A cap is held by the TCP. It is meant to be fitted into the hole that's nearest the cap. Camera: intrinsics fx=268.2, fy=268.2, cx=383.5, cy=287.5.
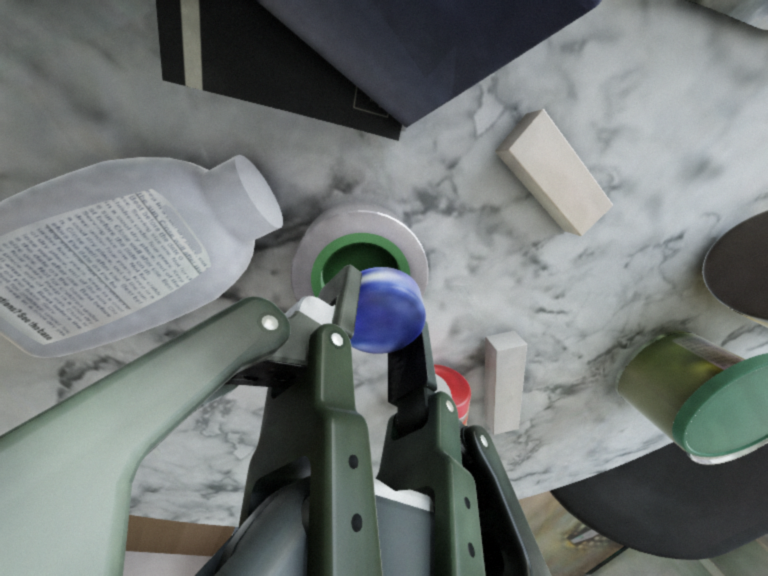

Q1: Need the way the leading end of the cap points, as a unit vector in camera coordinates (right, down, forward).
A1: [-0.06, -0.56, 0.83]
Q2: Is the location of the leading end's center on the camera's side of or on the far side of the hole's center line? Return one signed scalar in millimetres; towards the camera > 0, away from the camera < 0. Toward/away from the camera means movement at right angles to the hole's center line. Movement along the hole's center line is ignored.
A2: -4
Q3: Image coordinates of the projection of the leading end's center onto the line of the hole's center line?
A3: [364, 297]
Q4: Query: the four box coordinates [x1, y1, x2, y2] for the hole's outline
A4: [320, 242, 401, 315]
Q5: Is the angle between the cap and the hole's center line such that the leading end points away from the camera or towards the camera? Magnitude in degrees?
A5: 8 deg towards
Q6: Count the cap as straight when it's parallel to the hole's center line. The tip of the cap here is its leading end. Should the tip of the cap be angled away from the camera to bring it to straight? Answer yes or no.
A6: yes
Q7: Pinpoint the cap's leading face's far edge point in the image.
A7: [385, 331]
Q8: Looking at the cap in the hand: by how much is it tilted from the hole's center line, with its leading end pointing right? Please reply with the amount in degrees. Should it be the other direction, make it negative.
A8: 5
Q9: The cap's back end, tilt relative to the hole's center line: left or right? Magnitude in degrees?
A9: 5 deg left
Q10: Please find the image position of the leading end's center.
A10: [379, 301]
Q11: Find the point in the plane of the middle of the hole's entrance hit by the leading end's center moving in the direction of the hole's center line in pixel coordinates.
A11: [375, 284]
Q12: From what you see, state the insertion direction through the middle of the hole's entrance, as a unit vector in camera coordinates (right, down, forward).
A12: [-0.13, -0.42, 0.90]
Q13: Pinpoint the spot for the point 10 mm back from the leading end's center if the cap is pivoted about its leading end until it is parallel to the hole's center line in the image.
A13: [382, 312]
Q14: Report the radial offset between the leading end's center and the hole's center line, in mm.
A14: 8
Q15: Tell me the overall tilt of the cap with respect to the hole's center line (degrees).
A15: 10
